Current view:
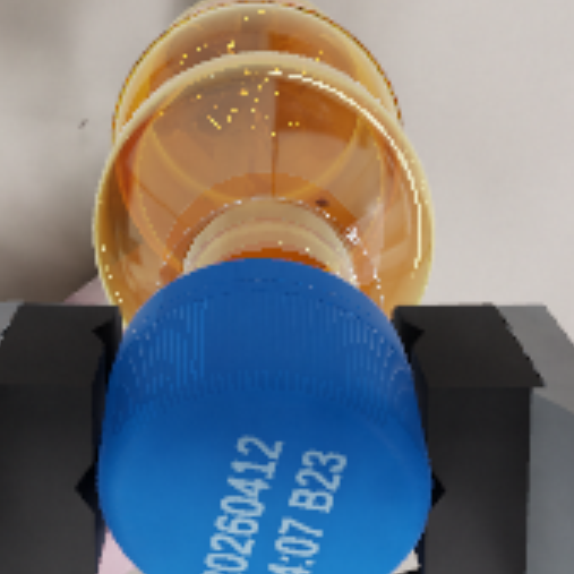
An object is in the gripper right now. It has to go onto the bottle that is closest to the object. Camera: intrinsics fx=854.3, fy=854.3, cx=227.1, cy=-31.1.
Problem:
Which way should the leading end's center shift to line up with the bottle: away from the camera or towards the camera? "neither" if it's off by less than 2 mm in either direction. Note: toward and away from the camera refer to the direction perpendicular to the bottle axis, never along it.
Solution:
Away
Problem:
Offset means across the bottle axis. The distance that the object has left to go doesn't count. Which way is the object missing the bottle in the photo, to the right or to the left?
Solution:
It's missing it to the left.
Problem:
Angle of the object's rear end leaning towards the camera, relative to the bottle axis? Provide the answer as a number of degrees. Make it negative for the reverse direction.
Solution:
-13.6
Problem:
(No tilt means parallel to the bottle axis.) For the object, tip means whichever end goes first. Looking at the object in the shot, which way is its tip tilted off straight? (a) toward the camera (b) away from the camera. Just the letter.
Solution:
a
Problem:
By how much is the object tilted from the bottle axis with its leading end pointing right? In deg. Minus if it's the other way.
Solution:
1.4
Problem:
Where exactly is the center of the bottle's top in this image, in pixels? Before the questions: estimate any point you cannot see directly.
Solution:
(269,321)
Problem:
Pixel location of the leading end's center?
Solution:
(260,375)
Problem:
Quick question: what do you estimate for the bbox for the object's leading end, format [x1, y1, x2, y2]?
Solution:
[116, 253, 406, 483]
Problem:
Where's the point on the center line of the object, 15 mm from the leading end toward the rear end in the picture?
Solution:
(263,520)
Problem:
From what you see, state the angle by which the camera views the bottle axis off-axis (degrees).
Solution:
27.7 deg
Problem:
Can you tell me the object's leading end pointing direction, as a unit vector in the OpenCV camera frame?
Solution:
[0.02, -0.32, 0.95]
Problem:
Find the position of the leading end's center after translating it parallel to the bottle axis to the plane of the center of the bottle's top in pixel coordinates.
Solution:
(254,239)
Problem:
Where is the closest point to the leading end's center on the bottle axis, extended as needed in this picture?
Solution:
(280,485)
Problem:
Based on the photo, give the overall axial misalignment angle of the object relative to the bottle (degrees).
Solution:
13.7 deg
